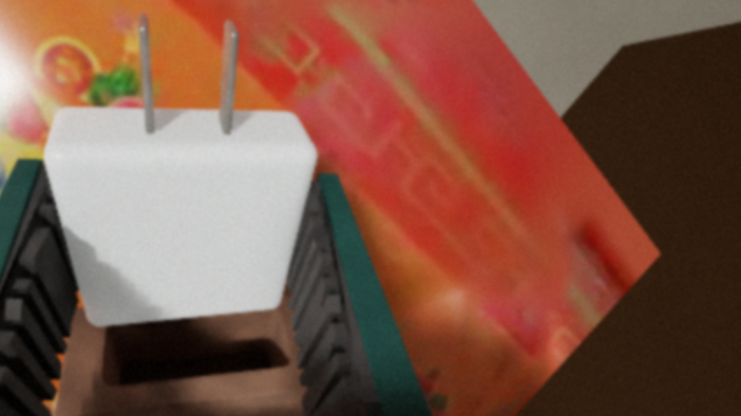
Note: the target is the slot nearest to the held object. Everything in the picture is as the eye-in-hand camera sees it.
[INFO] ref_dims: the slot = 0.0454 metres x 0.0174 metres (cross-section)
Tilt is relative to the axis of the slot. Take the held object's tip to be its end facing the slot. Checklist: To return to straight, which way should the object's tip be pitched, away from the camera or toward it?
The tip should be pitched 5.0° away from the camera.
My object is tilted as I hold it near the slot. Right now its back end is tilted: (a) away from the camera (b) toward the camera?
a
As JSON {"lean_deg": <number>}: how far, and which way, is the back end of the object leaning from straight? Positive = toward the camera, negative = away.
{"lean_deg": -5.0}
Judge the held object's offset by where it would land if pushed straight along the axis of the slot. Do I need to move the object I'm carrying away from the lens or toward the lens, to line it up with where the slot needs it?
I need to move it toward the lens.
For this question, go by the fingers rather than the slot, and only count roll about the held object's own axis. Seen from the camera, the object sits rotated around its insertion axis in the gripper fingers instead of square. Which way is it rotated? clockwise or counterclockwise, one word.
counterclockwise
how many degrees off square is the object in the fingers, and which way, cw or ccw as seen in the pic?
5.7° ccw
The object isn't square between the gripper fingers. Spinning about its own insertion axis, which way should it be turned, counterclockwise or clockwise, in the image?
clockwise
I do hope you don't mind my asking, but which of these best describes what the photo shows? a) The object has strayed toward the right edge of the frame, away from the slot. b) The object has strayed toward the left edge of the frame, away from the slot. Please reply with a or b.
b
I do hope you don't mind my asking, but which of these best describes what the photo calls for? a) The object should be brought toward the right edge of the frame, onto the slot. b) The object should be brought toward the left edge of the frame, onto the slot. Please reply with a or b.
a
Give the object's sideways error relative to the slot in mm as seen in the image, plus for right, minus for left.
-3 mm
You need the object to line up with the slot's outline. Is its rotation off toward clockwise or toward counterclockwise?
It's off toward counterclockwise.
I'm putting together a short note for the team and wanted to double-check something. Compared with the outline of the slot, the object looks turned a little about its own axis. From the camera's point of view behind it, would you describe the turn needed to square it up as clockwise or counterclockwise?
Clockwise
